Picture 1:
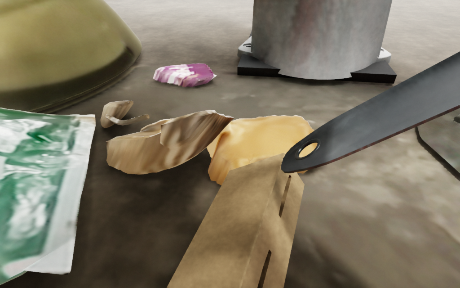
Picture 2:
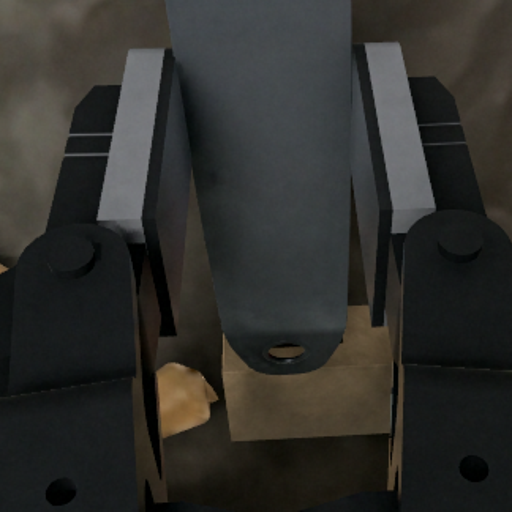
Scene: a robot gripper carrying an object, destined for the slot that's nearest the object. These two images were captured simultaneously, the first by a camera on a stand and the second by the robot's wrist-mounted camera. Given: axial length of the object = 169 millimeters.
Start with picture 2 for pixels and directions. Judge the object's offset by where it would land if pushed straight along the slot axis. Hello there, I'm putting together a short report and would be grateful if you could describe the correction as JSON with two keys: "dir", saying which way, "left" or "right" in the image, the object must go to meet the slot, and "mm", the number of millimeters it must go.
{"dir": "right", "mm": 2.2}
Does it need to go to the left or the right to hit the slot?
right
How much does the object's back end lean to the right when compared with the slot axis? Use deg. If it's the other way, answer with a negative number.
-1
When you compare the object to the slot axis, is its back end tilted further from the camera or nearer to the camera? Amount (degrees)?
nearer, 9 degrees
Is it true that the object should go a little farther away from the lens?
Yes
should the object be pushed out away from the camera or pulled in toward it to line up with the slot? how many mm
pushed out away from the camera, 12.4 mm
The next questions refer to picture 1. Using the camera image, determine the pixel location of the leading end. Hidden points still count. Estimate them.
x=282, y=162
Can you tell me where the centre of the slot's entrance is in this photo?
x=285, y=194
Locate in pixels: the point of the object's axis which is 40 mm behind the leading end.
x=394, y=108
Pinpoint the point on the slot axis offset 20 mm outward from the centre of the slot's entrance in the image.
x=336, y=182
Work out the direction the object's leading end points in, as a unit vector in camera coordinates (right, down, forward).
[-0.68, 0.42, 0.59]
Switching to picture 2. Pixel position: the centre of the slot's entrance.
x=296, y=343
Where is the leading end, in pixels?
x=288, y=373
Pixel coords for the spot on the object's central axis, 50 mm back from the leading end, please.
x=278, y=249
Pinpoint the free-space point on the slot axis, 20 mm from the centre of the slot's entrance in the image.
x=294, y=289
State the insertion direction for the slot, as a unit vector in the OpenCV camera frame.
[-0.01, 0.70, 0.71]
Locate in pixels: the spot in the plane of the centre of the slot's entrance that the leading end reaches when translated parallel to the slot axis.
x=289, y=386
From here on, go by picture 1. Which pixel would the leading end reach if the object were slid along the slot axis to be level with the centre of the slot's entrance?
x=270, y=166
